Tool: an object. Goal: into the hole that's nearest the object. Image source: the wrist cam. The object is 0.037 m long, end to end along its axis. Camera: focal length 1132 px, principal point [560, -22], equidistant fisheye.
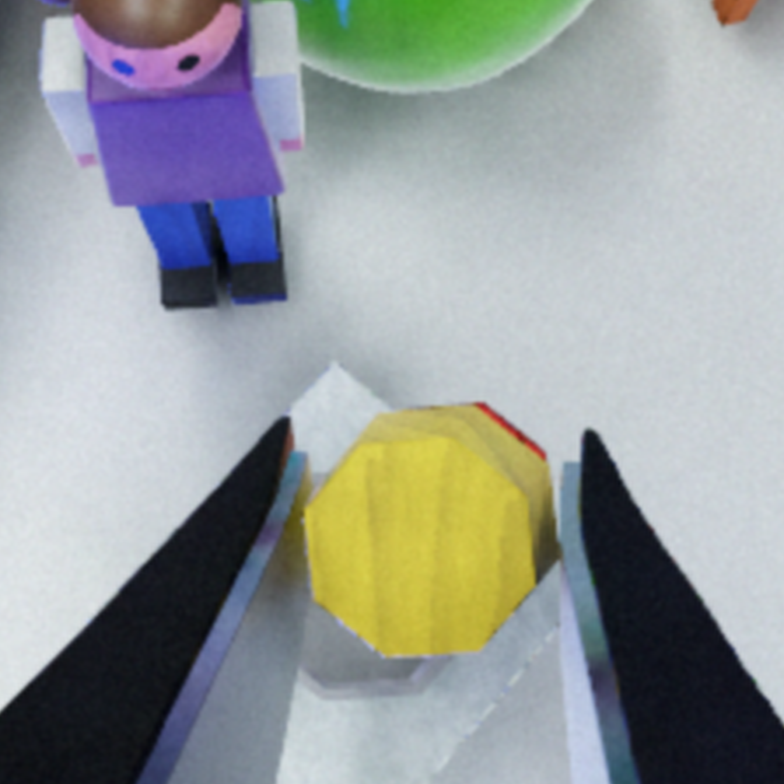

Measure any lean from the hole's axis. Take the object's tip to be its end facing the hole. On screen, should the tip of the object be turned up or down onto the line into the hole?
down
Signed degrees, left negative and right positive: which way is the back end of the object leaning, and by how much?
-9°
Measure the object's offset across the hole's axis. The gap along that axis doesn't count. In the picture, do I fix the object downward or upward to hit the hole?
Fix it downward in the picture.
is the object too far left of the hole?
no
